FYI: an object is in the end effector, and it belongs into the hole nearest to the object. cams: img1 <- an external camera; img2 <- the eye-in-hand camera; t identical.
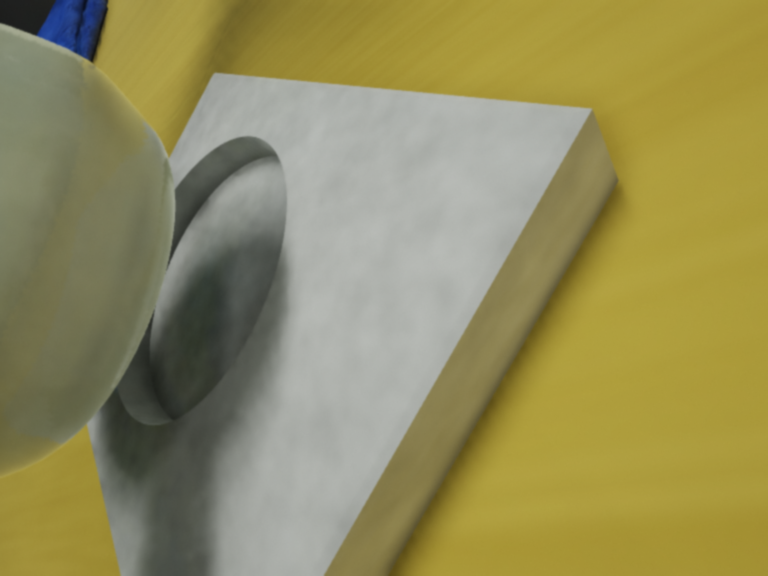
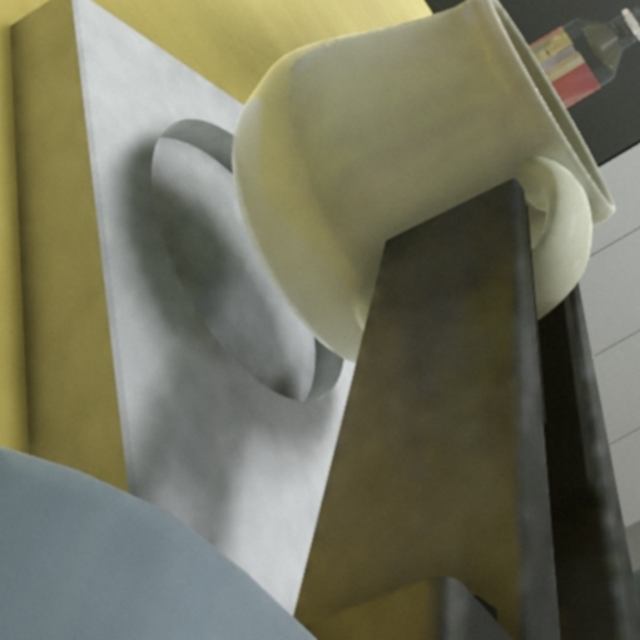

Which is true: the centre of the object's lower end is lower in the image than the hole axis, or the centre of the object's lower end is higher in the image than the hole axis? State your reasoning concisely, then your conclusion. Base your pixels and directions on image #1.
Leading end at (102, 287), hole at (187, 269)
Gap along the axis ≈ 19.5 mm
Pushed straight in, it lands at (184, 309)
Its miss has a component of 39.9 px toward the bottom of the picture
Scale that way ≈ 3.7 px/mm
Offset = 39.9 / 3.7 = 10.8 mm
So: Lower
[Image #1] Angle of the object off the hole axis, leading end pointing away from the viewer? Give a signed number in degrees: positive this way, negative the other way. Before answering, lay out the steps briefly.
If it were straight, the object would be seen about 75° from end-on
It's seen about 73° from end-on
Its back end leans 75 - 73 = 2° toward the viewer, so its leading end points away from the viewer
So: 2
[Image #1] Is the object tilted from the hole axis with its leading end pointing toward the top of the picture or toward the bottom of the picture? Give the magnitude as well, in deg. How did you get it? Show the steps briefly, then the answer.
Leading end at (102, 287)
10 mm back along its center line: (50, 274)
If it were straight, that would be at (50, 273)
The difference has a component of 1.1 px toward the bottom of the picture
At about 4.83 px/mm, that's 1.1 / 4.83 = 0.2 mm
Its back end leans asin(0.2 / 10) = 1° that way, so its leading end points toward the top of the picture
So: Up, 1°
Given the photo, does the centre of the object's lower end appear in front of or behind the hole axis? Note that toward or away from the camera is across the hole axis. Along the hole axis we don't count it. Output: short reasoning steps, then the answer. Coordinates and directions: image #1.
Image #1: leading end at (102, 287), hole at (187, 269)
Image #2: leading end at (311, 236), hole at (258, 250)
Let g be the gap along the axis, d the offset away from image #1's camera, and s the offset downward in image #1
s ≈ 10.8 mm
In image #1 it looks 15.1 mm out along the axis: 0.92 g + 0.39 d - 0.02 s = 15.1
In image #2 it looks 3.9 mm across the axis (down is positive): -0.96 d - 0.26 s = 3.9
Solving: g = 19.6 mm, d = -7.0 mm
So: In front
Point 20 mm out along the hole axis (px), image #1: (109, 241)
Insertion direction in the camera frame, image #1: [0.61, 0.30, 0.74]
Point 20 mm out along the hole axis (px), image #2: (319, 213)
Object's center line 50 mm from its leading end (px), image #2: (478, 140)
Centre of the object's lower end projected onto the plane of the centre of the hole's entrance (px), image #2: (247, 274)
